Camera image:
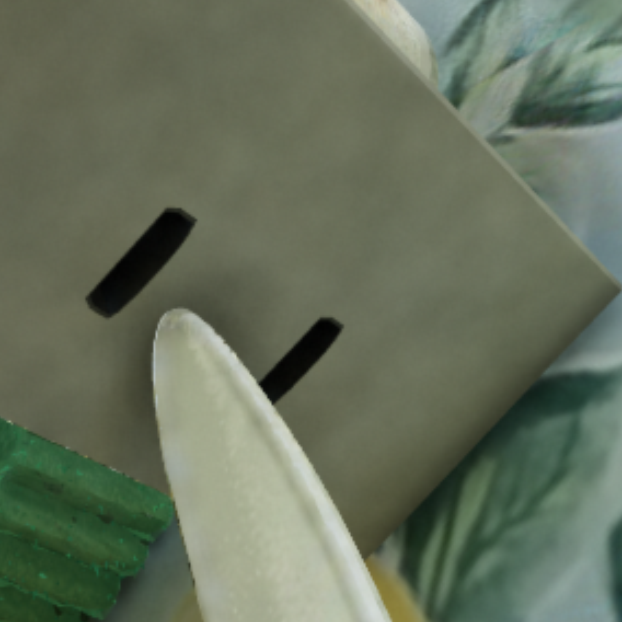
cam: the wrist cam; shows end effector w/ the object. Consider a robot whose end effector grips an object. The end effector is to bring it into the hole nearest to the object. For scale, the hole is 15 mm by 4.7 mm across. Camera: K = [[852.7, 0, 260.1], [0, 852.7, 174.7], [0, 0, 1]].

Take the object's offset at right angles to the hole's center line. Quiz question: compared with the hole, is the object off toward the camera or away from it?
Away from it
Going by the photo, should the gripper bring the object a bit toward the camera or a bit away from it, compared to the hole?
A bit toward the camera, 7 mm.
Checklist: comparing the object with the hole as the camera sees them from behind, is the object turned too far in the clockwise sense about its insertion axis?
Yes
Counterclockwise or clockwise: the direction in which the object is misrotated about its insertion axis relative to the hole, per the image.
clockwise
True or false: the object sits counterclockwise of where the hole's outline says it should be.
False.
